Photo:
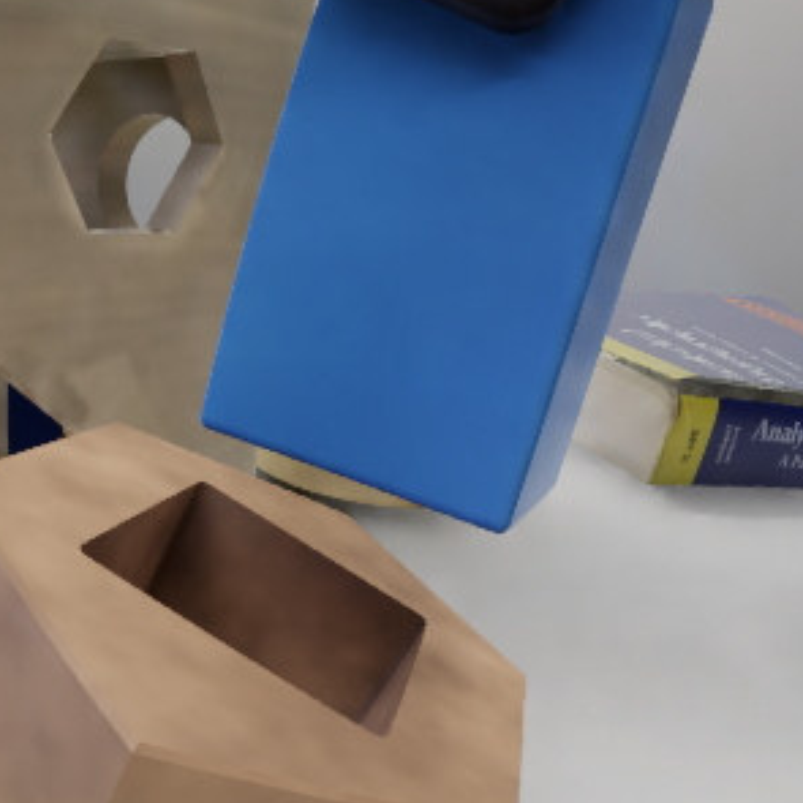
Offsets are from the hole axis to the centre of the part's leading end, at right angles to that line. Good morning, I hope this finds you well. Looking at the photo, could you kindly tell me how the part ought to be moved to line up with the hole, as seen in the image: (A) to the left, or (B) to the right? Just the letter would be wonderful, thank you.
A
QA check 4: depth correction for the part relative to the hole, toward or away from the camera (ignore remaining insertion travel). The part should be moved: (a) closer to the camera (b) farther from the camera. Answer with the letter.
a
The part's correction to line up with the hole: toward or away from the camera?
Toward
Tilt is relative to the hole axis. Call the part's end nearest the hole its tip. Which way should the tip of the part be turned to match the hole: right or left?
Left
